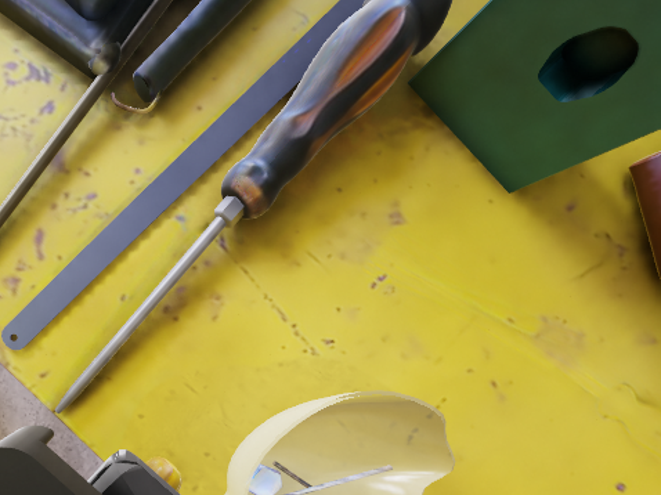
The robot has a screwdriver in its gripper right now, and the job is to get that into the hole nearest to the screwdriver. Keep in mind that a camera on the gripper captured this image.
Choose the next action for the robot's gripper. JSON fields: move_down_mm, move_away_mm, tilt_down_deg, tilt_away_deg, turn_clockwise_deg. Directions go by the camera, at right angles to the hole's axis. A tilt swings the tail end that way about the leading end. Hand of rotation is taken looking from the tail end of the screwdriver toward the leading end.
{"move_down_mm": -1.5, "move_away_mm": -12.9, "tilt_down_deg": -4, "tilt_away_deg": -1, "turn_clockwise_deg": 0}
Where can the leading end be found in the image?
[172, 465]
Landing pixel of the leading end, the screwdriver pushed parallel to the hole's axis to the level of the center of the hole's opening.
[550, 104]
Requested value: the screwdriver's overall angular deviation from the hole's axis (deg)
4 degrees
